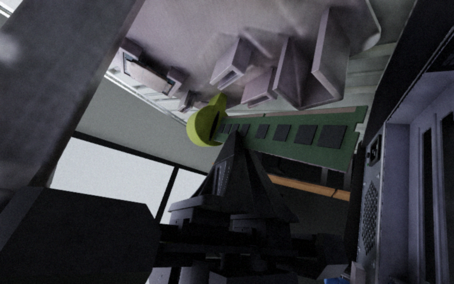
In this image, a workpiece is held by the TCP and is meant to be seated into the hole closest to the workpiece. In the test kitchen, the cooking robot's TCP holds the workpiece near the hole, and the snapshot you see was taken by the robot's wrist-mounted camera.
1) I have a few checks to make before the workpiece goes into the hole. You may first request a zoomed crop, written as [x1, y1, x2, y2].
[200, 70, 330, 200]
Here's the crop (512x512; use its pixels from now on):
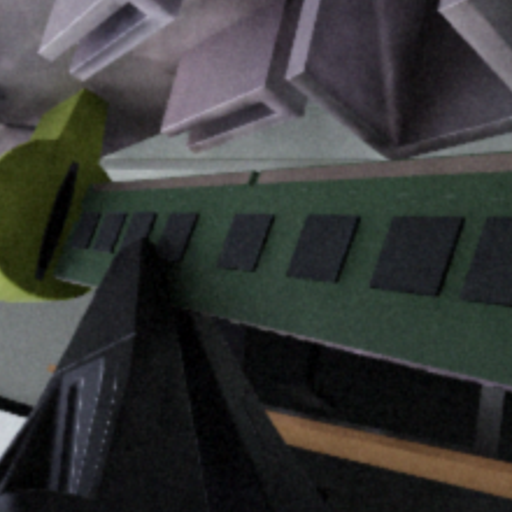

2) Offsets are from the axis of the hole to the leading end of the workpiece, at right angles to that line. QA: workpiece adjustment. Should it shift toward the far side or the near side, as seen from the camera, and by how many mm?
Near side, 1.4 mm

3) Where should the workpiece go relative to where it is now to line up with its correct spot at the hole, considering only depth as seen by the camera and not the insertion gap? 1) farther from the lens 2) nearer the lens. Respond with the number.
2

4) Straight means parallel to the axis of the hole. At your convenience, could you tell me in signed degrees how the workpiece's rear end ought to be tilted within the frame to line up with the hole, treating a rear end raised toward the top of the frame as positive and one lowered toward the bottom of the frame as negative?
+8°

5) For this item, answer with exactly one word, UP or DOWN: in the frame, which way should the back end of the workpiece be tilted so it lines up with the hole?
UP

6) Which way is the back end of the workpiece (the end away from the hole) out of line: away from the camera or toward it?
Toward it

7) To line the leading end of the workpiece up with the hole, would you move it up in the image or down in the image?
Up

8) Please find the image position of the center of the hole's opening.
[57, 219]

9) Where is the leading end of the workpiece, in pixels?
[72, 230]

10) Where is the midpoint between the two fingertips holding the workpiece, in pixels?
[149, 250]

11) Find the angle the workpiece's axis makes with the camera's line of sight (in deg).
25 degrees

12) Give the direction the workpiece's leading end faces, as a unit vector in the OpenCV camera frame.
[-0.48, -0.11, 0.87]

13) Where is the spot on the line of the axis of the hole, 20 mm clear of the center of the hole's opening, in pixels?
[91, 209]

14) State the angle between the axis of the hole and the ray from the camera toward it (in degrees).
29 degrees

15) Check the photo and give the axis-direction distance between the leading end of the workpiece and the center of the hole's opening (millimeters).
4.8 mm

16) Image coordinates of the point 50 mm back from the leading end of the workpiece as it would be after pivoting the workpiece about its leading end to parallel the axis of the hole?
[179, 204]

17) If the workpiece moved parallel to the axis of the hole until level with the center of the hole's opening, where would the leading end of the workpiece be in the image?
[65, 232]
